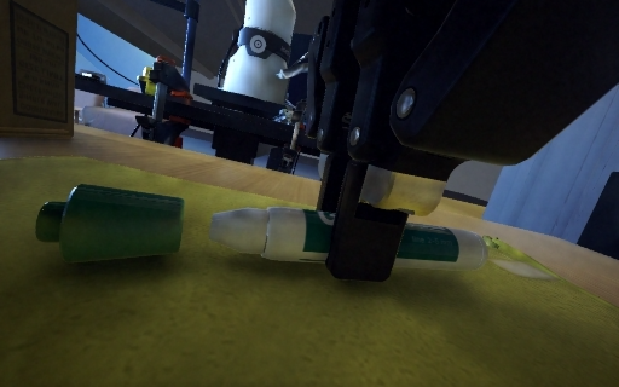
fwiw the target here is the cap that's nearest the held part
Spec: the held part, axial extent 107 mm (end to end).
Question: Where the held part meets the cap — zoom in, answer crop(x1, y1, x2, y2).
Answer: crop(100, 120, 340, 360)
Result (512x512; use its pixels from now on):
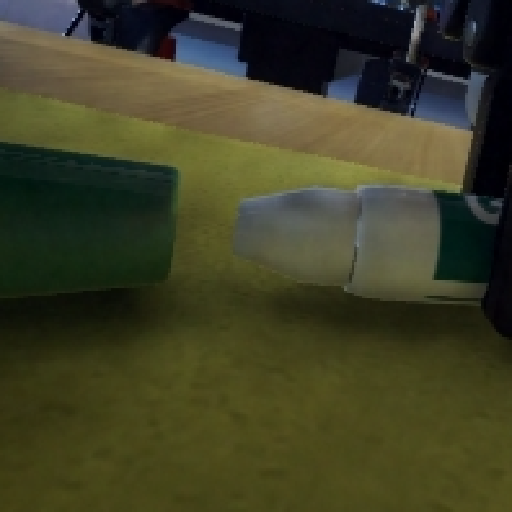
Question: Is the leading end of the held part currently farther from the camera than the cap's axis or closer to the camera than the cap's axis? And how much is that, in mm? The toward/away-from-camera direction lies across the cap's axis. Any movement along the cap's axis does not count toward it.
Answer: Can't tell exactly from this view: somewhere between 10.0 mm closer and 10.0 mm farther. I'd look again from closer, or from another side.
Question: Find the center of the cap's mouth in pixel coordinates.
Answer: (171, 224)
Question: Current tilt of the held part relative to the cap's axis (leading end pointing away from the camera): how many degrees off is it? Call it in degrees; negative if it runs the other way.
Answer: 14
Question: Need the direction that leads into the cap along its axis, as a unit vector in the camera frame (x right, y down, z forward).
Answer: [-0.84, -0.10, -0.53]
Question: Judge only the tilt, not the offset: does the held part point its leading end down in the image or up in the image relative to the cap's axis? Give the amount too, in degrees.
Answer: 4 degrees up
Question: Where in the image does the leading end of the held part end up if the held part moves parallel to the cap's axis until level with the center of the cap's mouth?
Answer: (172, 225)
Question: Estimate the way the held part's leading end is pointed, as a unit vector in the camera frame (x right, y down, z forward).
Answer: [-0.94, -0.14, -0.30]
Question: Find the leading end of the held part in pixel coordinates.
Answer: (237, 227)
